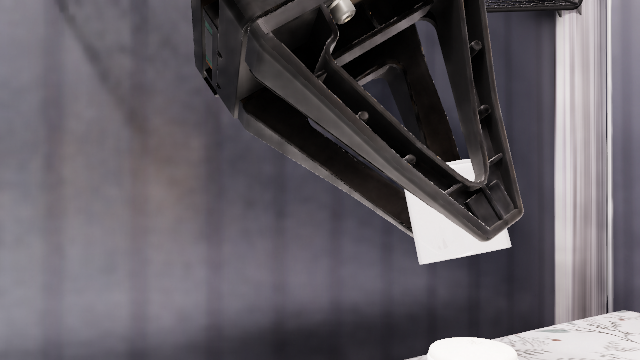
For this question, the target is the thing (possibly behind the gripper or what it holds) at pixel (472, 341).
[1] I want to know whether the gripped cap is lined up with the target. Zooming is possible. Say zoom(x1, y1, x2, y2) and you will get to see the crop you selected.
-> zoom(330, 170, 520, 360)
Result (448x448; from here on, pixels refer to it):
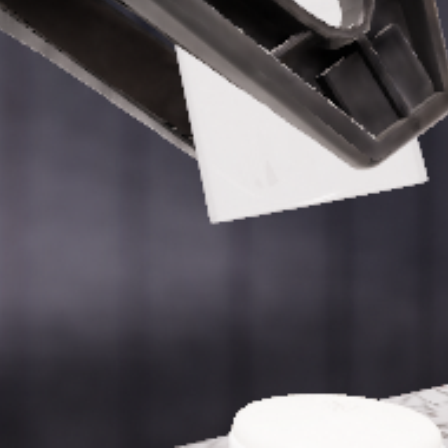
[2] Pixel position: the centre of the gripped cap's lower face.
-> (317, 202)
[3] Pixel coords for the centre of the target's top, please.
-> (335, 405)
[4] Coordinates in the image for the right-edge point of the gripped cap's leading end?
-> (428, 181)
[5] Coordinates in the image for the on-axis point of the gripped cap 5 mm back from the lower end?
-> (308, 161)
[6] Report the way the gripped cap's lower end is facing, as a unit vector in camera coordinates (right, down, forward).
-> [0.18, 0.97, -0.18]
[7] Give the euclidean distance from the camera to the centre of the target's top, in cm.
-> 16.6 cm
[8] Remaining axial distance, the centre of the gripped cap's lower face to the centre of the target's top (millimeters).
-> 21.4 mm
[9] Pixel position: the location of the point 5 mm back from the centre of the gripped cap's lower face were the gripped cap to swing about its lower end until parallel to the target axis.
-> (317, 160)
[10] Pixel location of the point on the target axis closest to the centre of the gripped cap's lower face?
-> (334, 214)
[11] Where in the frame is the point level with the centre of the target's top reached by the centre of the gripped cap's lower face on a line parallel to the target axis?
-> (318, 380)
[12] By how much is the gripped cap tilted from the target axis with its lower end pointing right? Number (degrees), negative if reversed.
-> 13
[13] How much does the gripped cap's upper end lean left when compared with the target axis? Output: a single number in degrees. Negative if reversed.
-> 13
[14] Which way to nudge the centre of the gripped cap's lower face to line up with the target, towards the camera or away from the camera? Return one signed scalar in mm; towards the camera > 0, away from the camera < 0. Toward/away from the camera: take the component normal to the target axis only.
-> 10.7
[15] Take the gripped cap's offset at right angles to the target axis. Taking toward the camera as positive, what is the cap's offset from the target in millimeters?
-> -10.7 mm
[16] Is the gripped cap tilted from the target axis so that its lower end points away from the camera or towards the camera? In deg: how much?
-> towards, 8 degrees
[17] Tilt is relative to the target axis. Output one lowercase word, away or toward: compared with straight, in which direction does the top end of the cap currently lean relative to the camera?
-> away
